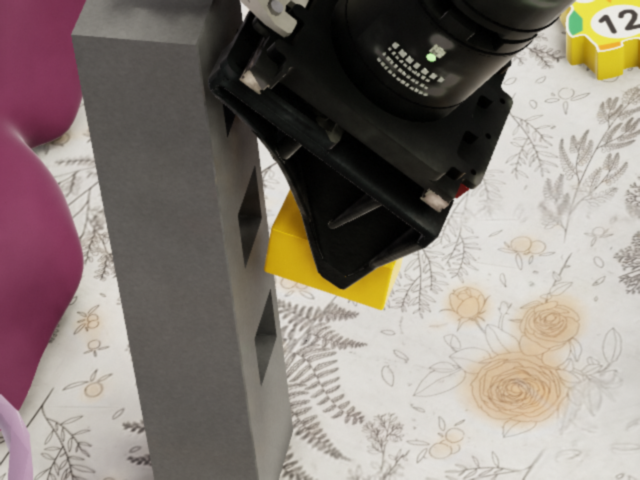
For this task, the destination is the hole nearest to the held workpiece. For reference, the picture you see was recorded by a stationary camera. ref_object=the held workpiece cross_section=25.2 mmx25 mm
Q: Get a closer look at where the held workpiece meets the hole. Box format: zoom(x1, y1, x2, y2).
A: zoom(130, 100, 390, 360)
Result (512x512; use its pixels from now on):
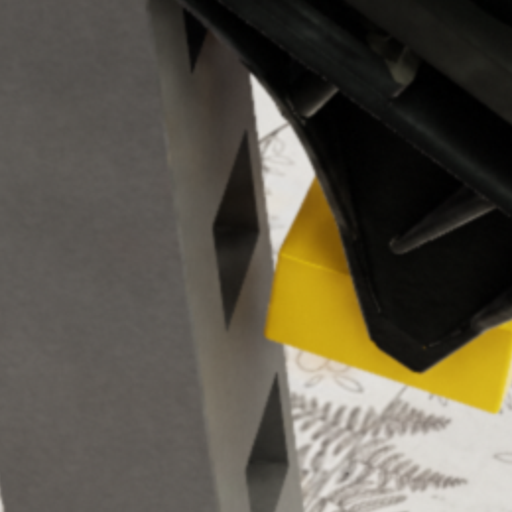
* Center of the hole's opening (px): (236, 230)
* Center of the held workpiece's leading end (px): (289, 253)
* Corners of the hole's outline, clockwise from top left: (246, 126), (259, 232), (226, 333), (212, 227)
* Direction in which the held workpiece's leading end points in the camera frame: [-0.94, -0.31, 0.12]
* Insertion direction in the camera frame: [-0.97, -0.10, 0.20]
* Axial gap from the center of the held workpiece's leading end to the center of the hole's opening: 9.7 mm
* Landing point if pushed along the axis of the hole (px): (242, 249)

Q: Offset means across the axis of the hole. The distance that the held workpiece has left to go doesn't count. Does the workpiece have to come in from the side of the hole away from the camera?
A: Yes

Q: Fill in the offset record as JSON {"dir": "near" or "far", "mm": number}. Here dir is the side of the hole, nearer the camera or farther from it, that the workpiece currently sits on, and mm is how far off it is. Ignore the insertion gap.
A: {"dir": "far", "mm": 6.6}

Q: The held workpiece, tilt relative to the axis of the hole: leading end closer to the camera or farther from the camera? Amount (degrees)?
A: 5 degrees closer

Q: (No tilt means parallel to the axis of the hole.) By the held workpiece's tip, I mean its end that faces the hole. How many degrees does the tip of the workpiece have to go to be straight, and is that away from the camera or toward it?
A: 5°, away from the camera

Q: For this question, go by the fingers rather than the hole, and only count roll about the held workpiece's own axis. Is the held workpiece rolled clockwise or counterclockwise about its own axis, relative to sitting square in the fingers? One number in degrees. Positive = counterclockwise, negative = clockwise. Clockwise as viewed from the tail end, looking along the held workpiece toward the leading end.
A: -1

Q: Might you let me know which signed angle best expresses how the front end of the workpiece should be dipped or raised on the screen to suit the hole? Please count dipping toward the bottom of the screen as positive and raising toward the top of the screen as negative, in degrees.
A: +13°
